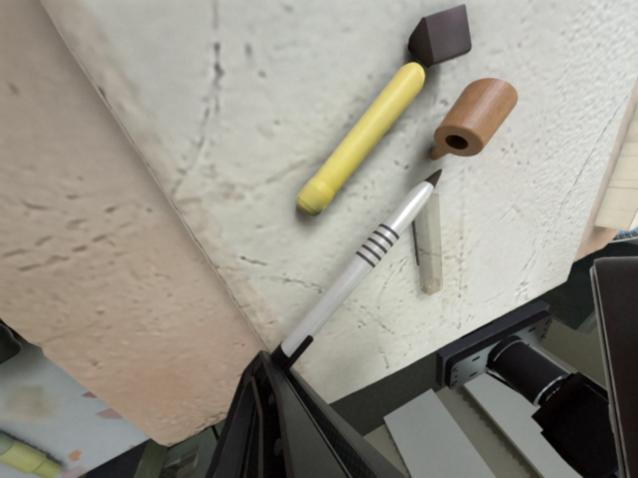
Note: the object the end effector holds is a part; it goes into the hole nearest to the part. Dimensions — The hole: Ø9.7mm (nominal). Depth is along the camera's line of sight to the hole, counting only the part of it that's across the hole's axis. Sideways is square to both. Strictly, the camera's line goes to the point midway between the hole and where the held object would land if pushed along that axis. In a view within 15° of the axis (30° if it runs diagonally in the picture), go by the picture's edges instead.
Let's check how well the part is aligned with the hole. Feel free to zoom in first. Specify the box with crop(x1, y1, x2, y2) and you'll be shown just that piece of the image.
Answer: crop(390, 130, 510, 250)
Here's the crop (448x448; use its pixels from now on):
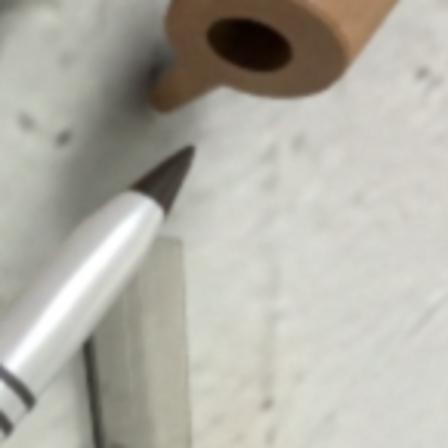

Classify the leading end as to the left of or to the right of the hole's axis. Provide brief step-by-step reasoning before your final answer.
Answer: Leading end at (192, 146), hole at (248, 45)
Gap along the axis ≈ 12.4 mm
Pushed straight in, it lands at (260, 52)
Its miss has a component of 14.4 px to the right
Scale that way ≈ 9.07 px/mm
Offset = 14.4 / 9.07 = 1.6 mm
=> right

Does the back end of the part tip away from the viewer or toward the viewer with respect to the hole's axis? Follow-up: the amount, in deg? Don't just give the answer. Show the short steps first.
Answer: If it were straight, the part would be seen about 67° from end-on
It's seen about 56° from end-on
Its back end leans 67 - 56 = 11° toward the viewer, so its leading end points away from the viewer
=> 11 degrees toward

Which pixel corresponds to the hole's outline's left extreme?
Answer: (208, 28)

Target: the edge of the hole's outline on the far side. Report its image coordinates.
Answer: (234, 65)

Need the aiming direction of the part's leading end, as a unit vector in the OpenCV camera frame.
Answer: [0.65, -0.76, 0.00]
